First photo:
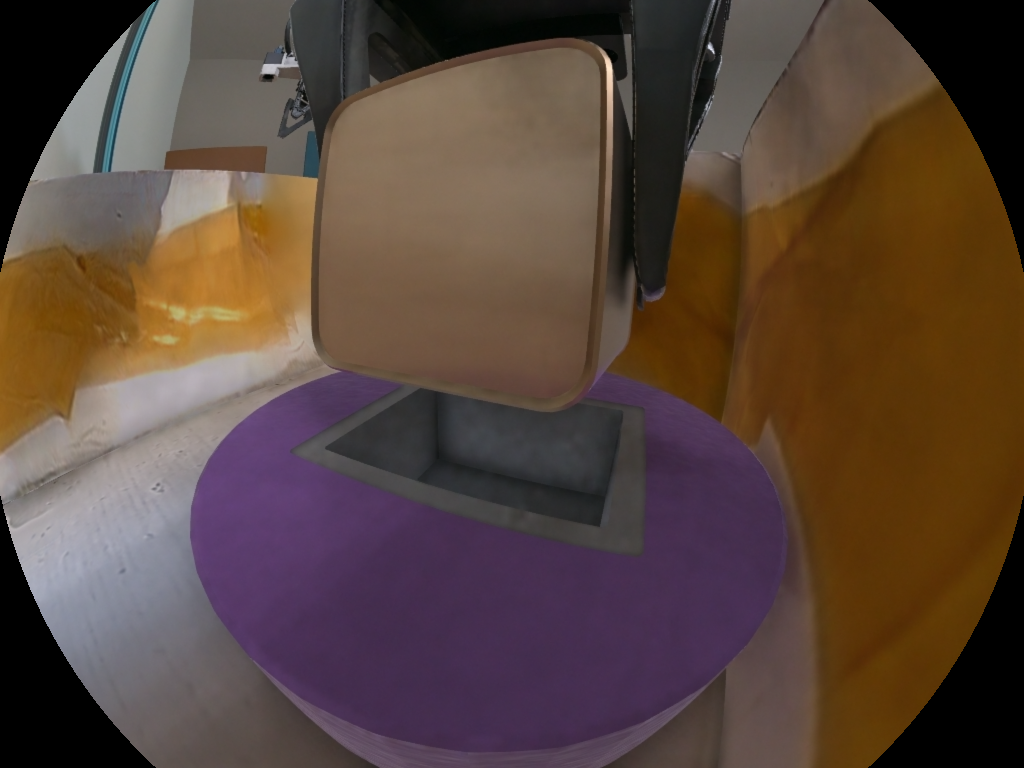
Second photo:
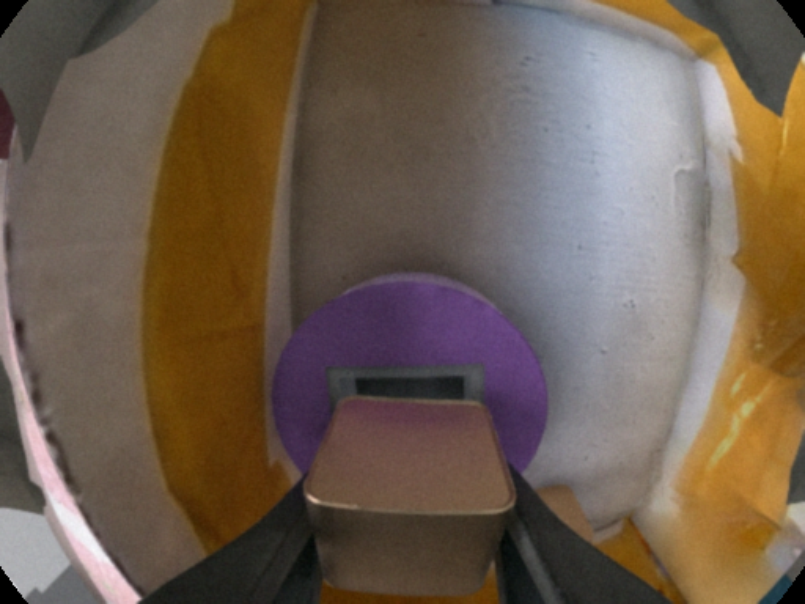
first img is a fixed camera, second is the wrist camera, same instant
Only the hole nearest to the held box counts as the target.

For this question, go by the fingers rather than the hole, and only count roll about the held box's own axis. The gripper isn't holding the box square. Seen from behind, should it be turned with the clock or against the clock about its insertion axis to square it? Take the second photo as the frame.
It should be turned against the clock.
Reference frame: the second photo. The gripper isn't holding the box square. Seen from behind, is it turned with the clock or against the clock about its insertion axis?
It's turned with the clock.
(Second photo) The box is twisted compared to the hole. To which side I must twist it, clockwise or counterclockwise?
Counterclockwise
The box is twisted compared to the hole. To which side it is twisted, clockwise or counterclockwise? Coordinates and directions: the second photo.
Clockwise
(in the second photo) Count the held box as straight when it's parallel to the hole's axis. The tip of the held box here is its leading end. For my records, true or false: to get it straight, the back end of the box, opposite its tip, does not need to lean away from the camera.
True
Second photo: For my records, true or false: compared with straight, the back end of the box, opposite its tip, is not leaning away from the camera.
False
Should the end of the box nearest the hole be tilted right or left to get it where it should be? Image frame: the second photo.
right
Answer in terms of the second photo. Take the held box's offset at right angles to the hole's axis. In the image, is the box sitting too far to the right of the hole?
Yes
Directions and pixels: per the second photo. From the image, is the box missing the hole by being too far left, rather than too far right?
No
